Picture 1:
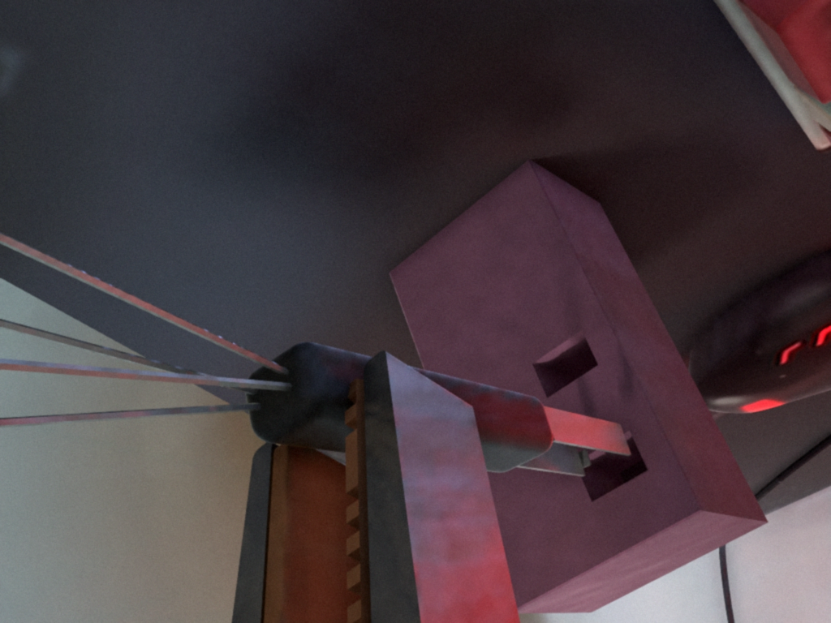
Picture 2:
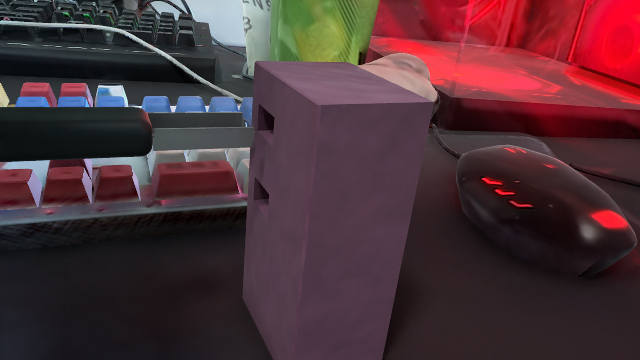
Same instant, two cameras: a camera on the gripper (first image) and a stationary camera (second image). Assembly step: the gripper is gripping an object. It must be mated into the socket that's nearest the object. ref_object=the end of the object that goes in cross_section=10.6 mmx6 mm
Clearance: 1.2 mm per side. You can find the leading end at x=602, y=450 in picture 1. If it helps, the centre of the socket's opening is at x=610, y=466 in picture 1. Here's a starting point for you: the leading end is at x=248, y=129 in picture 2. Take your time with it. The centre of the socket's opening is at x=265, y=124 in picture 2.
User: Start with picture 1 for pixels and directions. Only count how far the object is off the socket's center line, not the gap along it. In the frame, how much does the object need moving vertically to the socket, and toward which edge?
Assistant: 2.5 mm, toward the bottom edge
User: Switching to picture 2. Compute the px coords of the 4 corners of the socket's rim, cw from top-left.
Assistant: x=258, y=103, x=274, y=117, x=272, y=146, x=257, y=131
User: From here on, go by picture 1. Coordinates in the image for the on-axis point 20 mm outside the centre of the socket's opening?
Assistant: x=553, y=453
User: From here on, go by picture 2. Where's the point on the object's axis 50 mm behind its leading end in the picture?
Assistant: x=47, y=132
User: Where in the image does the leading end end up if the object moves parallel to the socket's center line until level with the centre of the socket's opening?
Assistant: x=263, y=128
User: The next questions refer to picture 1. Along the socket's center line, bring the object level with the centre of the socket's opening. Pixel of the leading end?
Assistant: x=614, y=453
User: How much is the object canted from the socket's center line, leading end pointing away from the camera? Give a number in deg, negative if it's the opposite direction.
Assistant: +1
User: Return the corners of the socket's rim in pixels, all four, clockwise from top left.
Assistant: x=575, y=463, x=629, y=430, x=648, y=470, x=592, y=502
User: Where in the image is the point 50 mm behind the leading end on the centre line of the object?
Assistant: x=434, y=419
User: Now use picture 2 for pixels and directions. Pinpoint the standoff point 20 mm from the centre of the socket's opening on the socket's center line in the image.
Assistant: x=193, y=127
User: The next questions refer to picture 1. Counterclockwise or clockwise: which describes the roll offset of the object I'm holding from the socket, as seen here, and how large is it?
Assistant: Clockwise, 6°.
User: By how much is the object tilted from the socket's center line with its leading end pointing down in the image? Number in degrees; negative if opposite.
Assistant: -2
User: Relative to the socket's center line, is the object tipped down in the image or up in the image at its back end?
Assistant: Down
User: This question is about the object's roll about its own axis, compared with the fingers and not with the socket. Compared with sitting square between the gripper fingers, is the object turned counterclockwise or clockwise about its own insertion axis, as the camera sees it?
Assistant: Clockwise
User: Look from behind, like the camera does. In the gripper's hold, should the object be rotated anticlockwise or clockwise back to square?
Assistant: It should be rotated anticlockwise by 7 degrees.
